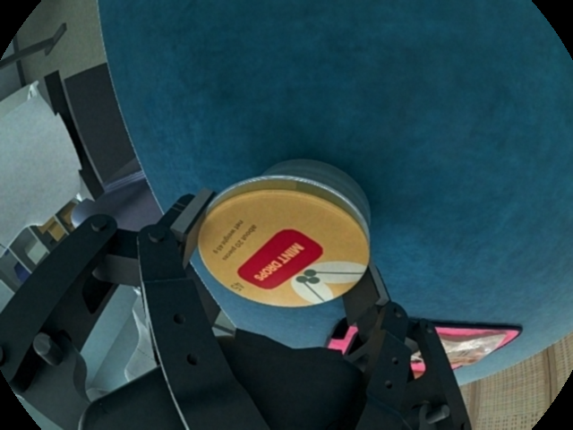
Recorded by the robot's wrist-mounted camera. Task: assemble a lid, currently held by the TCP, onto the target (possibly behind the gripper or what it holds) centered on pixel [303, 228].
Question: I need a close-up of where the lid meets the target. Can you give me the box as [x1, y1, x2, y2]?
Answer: [90, 70, 390, 370]
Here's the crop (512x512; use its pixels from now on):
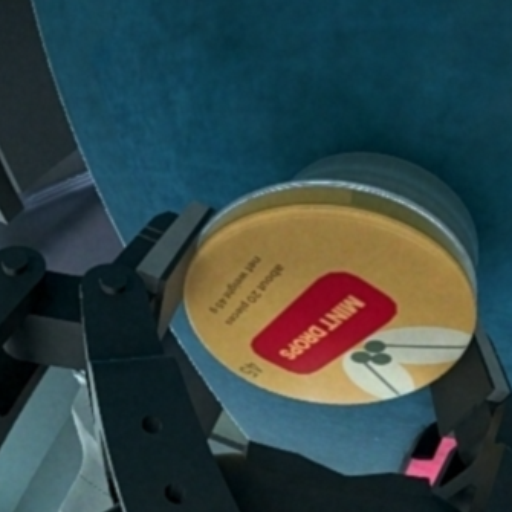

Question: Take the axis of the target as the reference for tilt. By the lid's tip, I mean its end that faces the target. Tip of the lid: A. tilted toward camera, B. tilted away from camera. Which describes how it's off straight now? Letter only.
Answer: B

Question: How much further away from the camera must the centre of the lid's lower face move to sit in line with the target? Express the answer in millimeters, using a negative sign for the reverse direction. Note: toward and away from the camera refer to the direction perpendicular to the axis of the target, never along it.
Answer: 10

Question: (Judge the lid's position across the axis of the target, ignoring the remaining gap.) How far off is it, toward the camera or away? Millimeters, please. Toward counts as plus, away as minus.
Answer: +10 mm

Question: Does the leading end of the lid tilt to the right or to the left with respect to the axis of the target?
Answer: left

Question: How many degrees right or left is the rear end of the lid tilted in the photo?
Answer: 12° right.

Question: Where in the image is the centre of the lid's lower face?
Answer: (329, 308)

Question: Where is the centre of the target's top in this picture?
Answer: (364, 270)

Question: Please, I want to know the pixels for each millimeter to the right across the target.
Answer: 3.0

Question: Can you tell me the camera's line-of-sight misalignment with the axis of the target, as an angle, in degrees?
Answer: 48 degrees

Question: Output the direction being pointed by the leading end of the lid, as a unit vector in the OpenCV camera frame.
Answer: [0.08, -0.62, 0.78]

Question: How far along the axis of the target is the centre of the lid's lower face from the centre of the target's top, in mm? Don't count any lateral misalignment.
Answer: 27 mm

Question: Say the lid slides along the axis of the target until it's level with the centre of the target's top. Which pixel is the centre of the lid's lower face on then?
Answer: (356, 243)
